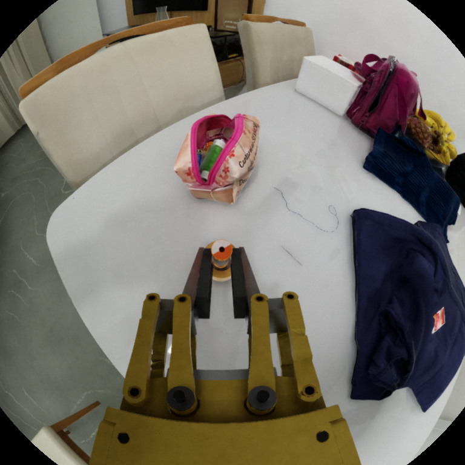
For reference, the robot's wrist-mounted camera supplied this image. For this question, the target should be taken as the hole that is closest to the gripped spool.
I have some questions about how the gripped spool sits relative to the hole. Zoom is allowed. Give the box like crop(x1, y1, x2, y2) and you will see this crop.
crop(170, 200, 270, 300)
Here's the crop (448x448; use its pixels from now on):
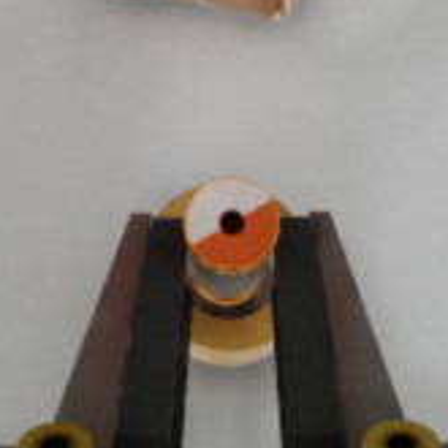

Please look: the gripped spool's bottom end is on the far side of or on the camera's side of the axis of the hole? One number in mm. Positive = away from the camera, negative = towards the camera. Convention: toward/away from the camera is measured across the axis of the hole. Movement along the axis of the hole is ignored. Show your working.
Lower end at [226, 269], hole at [227, 264]
Gap along the axis ≈ 4.4 mm
Pushed straight in, it lands at [226, 274]
Its miss has a component of 10.4 px towards the camera
Scale that way ≈ 3.83 px/mm
Offset = 10.4 / 3.83 = 2.7 mm
Answer: -2.7

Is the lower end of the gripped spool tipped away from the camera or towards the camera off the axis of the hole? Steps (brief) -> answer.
If it were straight, the gripped spool would be seen about 16° from end-on
It's seen about 8° from end-on
Its back end leans 16 - 8 = 8° towards the camera, so its lower end points away from the camera
Answer: Away
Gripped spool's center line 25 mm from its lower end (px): [228, 252]
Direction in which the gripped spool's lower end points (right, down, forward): [-0.07, 0.28, 0.96]
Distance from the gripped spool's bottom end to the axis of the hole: 2.7 mm
